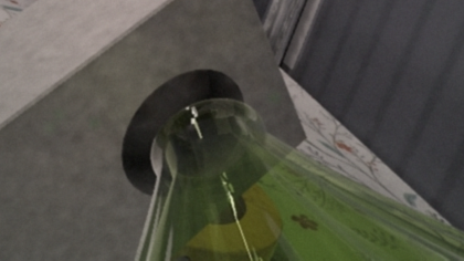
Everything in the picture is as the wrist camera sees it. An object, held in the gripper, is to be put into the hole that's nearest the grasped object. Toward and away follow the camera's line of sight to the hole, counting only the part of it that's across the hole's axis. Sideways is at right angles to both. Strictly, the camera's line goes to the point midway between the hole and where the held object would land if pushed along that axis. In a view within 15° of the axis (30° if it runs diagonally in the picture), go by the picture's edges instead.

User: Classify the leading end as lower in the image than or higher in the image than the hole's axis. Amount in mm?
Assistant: higher, 2.3 mm

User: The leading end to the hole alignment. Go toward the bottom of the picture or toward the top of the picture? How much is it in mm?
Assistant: down, 2.3 mm

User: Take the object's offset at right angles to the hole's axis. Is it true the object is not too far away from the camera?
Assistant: Yes

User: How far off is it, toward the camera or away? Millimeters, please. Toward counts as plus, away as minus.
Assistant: +6.5 mm

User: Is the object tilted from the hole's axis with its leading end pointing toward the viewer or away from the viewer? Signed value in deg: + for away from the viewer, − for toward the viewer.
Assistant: +5.3

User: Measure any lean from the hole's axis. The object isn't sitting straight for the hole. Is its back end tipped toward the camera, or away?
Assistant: Toward

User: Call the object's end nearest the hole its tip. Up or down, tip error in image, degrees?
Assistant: Up 17.5°

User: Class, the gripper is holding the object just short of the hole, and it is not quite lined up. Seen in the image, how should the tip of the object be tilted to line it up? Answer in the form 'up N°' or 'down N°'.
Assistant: down 17.5°

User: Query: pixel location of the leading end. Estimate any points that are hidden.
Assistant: (207, 142)

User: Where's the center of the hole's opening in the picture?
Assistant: (186, 134)

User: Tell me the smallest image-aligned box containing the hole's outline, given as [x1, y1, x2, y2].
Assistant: [122, 69, 244, 196]

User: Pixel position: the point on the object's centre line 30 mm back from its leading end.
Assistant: (246, 237)

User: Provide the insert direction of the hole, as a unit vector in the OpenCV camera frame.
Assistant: [-0.50, -0.36, 0.79]

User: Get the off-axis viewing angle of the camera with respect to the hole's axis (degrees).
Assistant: 46.3 degrees

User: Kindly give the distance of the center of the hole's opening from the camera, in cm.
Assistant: 16.9 cm

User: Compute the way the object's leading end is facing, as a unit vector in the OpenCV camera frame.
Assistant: [-0.23, -0.50, 0.83]

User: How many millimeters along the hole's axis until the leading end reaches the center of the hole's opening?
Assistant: 13.5 mm

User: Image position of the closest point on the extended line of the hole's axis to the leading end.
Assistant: (213, 160)

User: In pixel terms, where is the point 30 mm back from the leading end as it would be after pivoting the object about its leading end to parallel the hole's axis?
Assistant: (283, 214)

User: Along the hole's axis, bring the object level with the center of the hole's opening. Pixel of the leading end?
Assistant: (180, 117)
